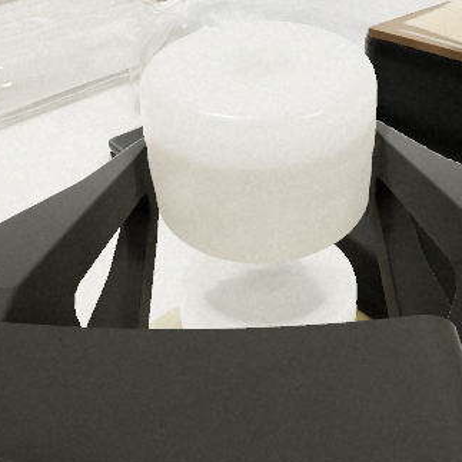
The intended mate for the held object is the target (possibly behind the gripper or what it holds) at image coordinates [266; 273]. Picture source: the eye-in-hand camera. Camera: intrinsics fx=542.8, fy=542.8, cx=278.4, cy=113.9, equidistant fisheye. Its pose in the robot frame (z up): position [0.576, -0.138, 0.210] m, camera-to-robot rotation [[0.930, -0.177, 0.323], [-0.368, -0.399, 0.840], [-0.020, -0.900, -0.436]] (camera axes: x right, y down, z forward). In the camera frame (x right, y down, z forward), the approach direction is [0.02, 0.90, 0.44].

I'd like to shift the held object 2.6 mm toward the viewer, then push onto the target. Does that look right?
No. That move goes the wrong way. Tilt the held object's upper end 7° away from the viewer, pivoting on its leading end. Move the held object 2.6 mm away from the viewer. Then slide it straight on.

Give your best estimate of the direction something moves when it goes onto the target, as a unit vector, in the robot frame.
[0.00, 0.00, -1.00]

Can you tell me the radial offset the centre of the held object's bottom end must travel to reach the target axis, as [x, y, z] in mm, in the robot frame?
[0.9, 2.4, 0.0]

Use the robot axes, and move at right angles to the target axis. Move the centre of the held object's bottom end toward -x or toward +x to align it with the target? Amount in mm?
+x, 0.9 mm

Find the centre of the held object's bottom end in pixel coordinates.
(262, 184)

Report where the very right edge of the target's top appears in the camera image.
(352, 268)

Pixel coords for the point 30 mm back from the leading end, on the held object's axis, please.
(257, 79)

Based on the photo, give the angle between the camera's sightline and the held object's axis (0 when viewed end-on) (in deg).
50°

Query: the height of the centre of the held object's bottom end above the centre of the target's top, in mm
32.6 mm

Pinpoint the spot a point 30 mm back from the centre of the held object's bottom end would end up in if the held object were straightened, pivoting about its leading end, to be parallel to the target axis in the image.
(258, 73)

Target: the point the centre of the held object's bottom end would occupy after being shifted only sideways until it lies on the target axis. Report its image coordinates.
(262, 179)

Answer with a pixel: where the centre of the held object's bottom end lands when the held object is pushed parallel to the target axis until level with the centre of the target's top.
(266, 279)
